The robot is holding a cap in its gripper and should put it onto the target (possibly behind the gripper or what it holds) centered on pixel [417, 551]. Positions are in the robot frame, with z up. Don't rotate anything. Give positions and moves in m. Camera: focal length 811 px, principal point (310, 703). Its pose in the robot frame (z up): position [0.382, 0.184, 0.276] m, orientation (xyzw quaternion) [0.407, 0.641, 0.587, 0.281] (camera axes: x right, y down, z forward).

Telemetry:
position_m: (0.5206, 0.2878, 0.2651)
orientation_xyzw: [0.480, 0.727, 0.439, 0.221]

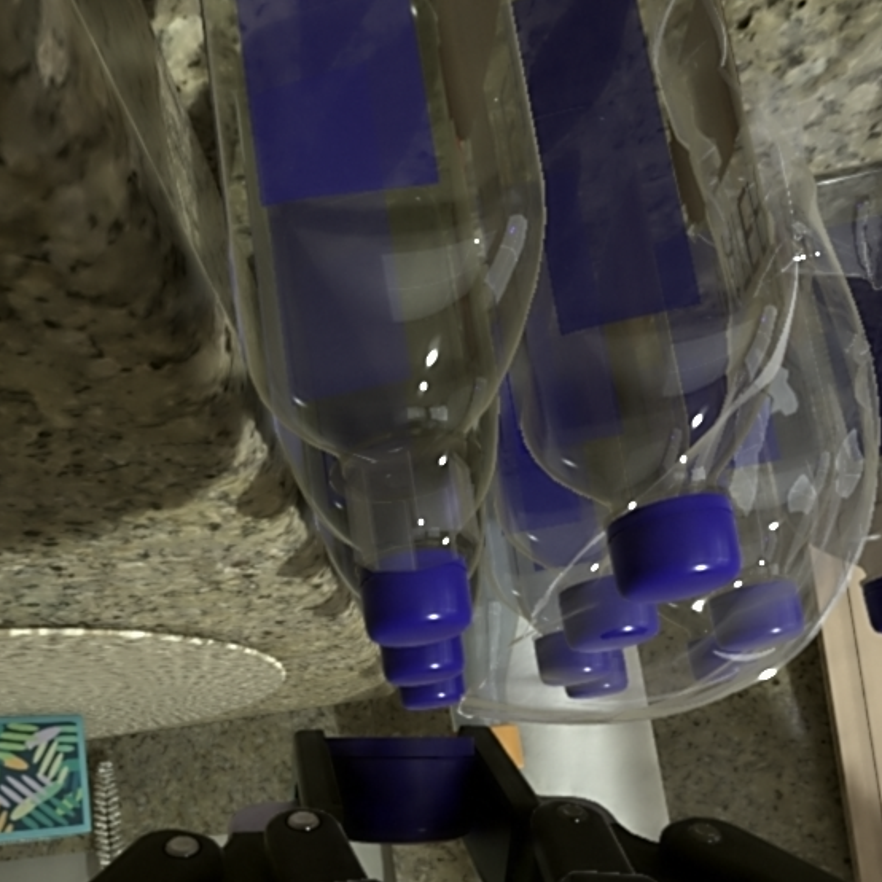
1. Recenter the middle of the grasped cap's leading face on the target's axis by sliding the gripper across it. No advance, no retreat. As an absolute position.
(0.5133, 0.2937, 0.2651)
